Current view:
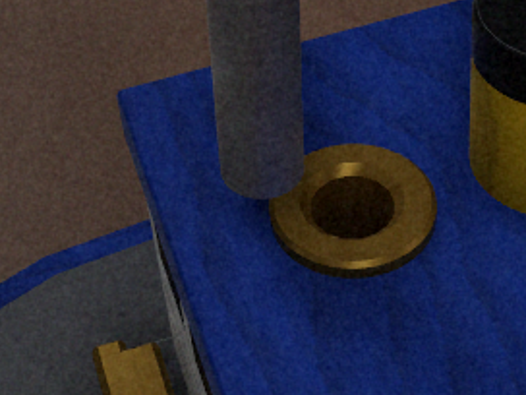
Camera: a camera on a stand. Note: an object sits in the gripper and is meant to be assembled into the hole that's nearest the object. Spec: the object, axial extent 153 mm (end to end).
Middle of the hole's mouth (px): (351, 200)
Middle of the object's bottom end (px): (262, 180)
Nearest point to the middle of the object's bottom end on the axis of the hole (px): (348, 139)
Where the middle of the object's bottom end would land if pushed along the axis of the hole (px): (269, 241)

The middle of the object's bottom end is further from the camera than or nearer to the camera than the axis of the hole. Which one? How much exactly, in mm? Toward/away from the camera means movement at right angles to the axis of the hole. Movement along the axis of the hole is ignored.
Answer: 4.7 mm nearer

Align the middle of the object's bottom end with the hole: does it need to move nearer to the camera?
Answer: No

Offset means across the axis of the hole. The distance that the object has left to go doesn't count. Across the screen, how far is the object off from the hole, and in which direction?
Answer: 8.6 mm to the left

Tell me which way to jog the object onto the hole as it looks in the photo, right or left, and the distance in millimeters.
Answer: Right, 8.6 millimeters

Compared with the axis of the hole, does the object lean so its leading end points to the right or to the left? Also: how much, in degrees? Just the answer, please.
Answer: 2.2° left

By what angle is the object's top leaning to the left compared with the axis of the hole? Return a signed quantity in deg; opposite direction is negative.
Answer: -2.2
